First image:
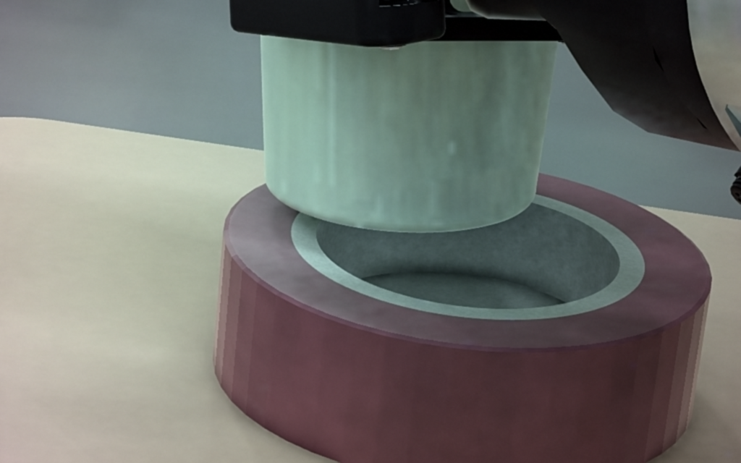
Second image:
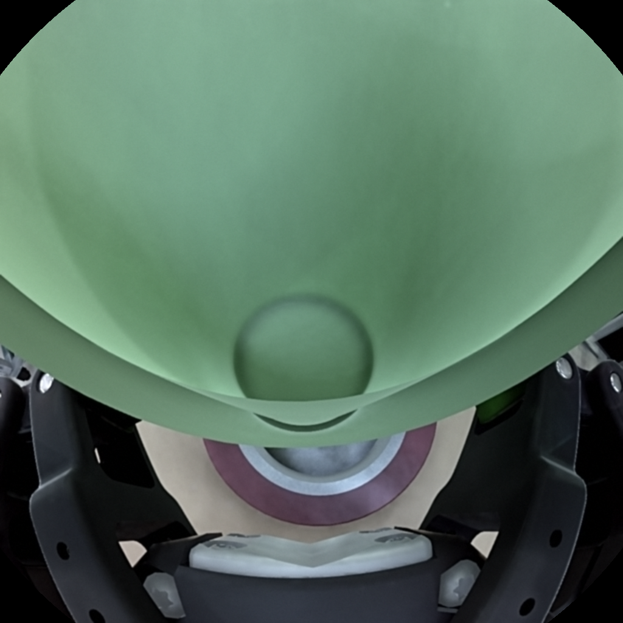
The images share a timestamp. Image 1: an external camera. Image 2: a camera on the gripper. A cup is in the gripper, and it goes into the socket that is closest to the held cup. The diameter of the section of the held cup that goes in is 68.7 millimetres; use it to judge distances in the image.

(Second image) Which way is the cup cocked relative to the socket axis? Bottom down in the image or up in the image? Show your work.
Bottom at (303, 359)
50 mm back along its center line: (301, 302)
If it were straight, that would be at (302, 313)
The difference has a component of 11.3 px up in the image
At about 3.19 px/mm, that's 11.3 / 3.19 = 3.5 mm
Its tail end leans asin(3.5 / 50) = 4° that way, so its bottom points down in the image
Answer: Down
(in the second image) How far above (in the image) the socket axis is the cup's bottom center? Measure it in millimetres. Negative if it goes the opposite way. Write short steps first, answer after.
Bottom at (303, 359), socket at (321, 405)
Gap along the axis ≈ 6.9 mm
Pushed straight in, it lands at (303, 363)
Its miss has a component of 42.5 px up in the image
Scale that way ≈ 2.09 px/mm
Offset = 42.5 / 2.09 = 20.3 mm
Answer: 20.3
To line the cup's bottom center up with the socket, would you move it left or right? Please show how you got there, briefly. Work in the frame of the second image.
Bottom at (303, 359), socket at (321, 405)
Gap along the axis ≈ 6.9 mm
Pushed straight in, it lands at (303, 363)
Its miss has a component of 17.9 px left
Scale that way ≈ 2.14 px/mm
Offset = 17.9 / 2.14 = 8.4 mm
Answer: Right
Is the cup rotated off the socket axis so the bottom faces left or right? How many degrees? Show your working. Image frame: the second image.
Bottom at (303, 359)
50 mm back along its center line: (301, 302)
If it were straight, that would be at (302, 313)
The difference has a component of 1.6 px left
At about 3.53 px/mm, that's 1.6 / 3.53 = 0.5 mm
Its tail end leans asin(0.5 / 50) = 1° that way, so its bottom points right
Answer: 1 deg right
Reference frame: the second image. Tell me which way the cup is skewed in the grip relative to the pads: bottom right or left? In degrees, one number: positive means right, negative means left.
0
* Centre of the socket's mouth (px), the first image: (468, 246)
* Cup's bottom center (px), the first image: (399, 191)
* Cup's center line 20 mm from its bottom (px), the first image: (404, 112)
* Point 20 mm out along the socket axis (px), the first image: (477, 168)
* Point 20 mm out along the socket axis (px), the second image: (324, 401)
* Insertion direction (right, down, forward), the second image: [-0.03, 0.42, 0.91]
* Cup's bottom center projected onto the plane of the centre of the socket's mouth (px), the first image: (396, 218)
